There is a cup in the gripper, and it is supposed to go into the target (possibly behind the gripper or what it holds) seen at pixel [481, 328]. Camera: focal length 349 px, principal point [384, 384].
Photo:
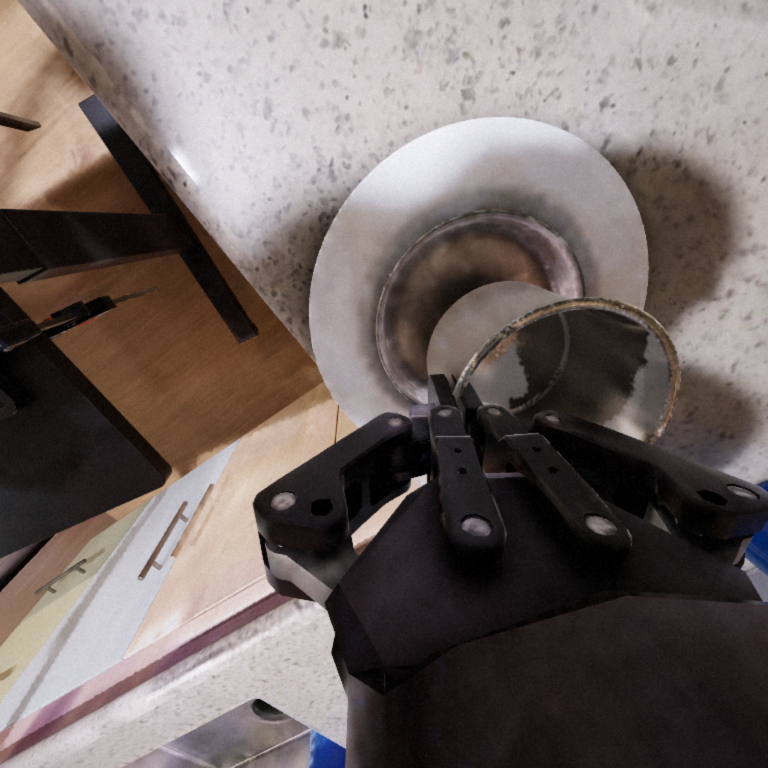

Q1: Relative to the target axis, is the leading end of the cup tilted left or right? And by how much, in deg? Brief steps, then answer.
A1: Leading end at [497, 354]
50 mm back along its center line: [532, 387]
If it were straight, that would be at [534, 387]
The difference has a component of 1.5 px left
At about 1.91 px/mm, that's 1.5 / 1.91 = 0.8 mm
Its rear end leans asin(0.8 / 50) = 1° that way, so its leading end points right
So: right, 1 degree
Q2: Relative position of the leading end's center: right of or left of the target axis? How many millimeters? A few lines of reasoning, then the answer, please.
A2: Leading end at [497, 354], target at [481, 328]
Gap along the axis ≈ 3.5 mm
Pushed straight in, it lands at [495, 352]
Its miss has a component of 16.8 px right
Scale that way ≈ 1.53 px/mm
Offset = 16.8 / 1.53 = 11.0 mm
So: right, 11.0 mm
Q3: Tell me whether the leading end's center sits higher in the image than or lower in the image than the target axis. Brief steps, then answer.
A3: Leading end at [497, 354], target at [481, 328]
Gap along the axis ≈ 3.5 mm
Pushed straight in, it lands at [495, 352]
Its miss has a component of 25.4 px down in the image
Scale that way ≈ 1.53 px/mm
Offset = 25.4 / 1.53 = 16.6 mm
So: lower
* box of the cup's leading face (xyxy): [426, 281, 567, 416]
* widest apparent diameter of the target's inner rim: 217 px
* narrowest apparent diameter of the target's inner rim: 188 px
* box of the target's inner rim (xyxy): [379, 214, 583, 417]
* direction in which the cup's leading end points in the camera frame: [-0.06, -0.41, 0.91]
